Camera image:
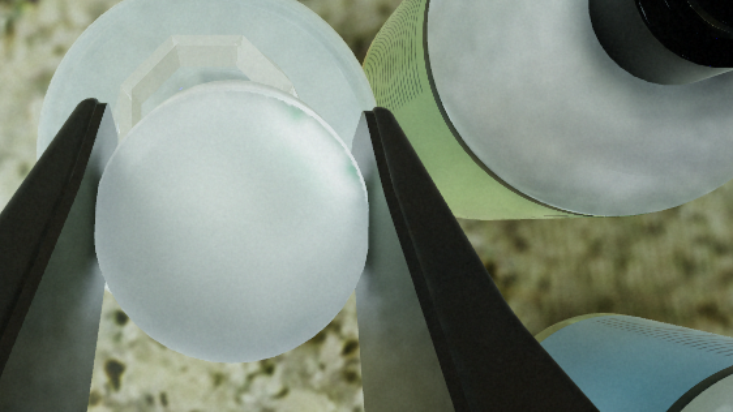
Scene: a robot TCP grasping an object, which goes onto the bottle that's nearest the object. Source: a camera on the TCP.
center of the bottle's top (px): [207, 120]
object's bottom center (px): [233, 201]
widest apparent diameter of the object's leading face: 244 px
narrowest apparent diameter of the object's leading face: 240 px
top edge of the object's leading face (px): [233, 79]
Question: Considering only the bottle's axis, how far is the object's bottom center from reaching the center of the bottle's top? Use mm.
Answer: Hard to tell when looking along the axis: probably 0 to 11 mm. A side view would help.
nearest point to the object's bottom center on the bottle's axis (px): [206, 114]
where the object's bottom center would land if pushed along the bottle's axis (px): [232, 203]
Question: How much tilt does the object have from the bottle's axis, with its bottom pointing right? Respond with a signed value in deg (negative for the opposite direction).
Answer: 1.1
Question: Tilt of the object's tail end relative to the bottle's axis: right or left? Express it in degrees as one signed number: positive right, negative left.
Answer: -1.1
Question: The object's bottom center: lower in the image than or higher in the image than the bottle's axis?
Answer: lower
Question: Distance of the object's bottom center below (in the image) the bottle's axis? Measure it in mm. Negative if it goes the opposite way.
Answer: 10
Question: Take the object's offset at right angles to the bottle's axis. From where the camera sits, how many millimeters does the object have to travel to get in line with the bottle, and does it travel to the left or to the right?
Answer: 3 mm, to the left
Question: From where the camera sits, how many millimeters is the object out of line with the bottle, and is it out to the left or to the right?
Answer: 3 mm, to the right
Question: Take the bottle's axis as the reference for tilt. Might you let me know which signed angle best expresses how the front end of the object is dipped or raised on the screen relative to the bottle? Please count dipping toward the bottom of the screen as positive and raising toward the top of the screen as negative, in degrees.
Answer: -9.6°
